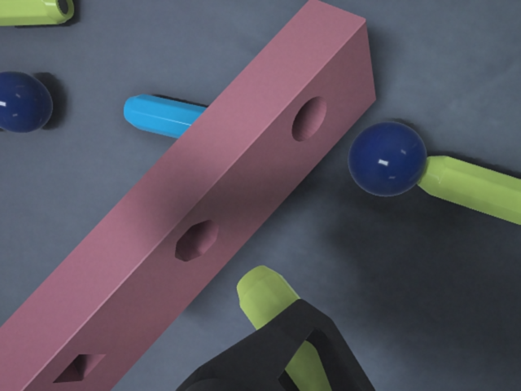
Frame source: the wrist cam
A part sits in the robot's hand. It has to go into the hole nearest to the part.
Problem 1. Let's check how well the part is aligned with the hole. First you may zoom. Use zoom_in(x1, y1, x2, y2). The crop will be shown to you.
zoom_in(90, 101, 380, 391)
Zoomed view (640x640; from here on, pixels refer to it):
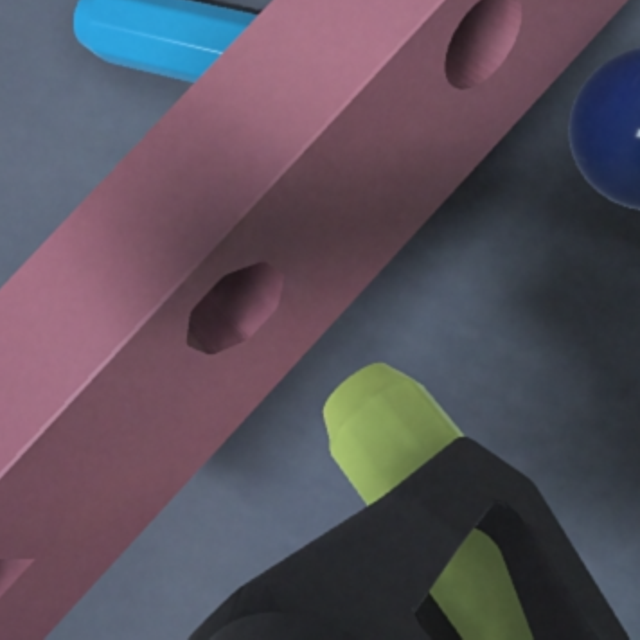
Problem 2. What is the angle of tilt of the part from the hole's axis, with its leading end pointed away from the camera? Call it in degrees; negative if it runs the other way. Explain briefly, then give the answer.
Leading end at [354, 389]
30 mm back along its center line: [467, 535]
If it were straight, that would be at [479, 522]
The difference has a component of 2.1 px farther from the camera
At about 1.36 px/mm, that's 2.1 / 1.36 = 1.5 mm
Its rear end leans asin(1.5 / 30) = 3° that way, so its leading end points closer to the camera
So: -3
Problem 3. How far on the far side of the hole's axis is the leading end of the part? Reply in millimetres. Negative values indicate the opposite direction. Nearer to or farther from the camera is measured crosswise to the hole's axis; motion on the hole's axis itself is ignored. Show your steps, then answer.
Leading end at [354, 389], hole at [236, 309]
Gap along the axis ≈ 20.0 mm
Pushed straight in, it lands at [286, 316]
Its miss has a component of 38.5 px farther from the camera
Scale that way ≈ 2.95 px/mm
Offset = 38.5 / 2.95 = 13.1 mm
So: 13.1
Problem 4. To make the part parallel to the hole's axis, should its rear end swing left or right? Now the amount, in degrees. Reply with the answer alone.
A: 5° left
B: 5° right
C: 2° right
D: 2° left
B
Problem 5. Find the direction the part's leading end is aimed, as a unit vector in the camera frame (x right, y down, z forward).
[-0.59, -0.64, 0.49]
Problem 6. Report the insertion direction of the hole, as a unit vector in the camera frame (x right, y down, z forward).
[-0.65, -0.56, 0.52]
